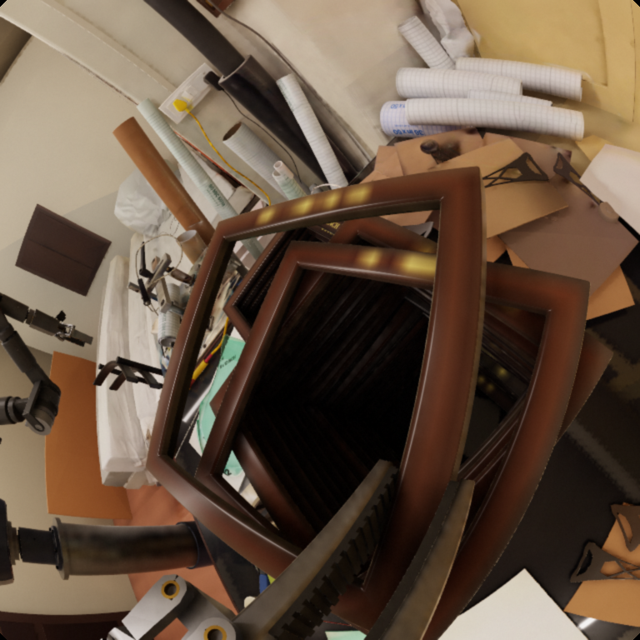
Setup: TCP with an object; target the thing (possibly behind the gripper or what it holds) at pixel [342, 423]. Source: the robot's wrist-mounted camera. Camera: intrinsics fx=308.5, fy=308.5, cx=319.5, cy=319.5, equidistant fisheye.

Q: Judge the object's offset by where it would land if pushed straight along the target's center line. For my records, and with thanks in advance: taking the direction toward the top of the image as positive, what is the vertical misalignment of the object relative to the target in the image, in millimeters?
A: +19.4 mm
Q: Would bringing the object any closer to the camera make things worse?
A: No
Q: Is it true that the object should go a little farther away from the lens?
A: No
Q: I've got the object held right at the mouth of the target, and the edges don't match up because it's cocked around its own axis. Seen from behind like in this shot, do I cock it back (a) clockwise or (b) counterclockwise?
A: a
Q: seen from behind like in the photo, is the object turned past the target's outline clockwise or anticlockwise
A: anticlockwise
